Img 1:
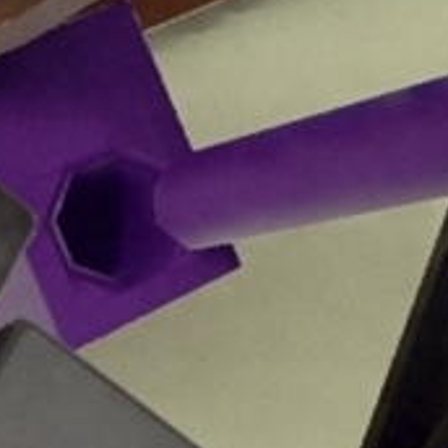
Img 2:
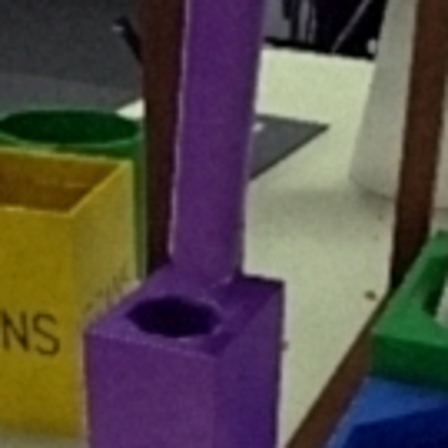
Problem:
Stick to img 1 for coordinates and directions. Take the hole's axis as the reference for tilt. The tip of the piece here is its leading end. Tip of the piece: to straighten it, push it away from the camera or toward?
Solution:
Away
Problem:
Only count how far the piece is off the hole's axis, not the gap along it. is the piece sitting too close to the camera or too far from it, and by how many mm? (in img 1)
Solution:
too far from the camera, 4.6 mm
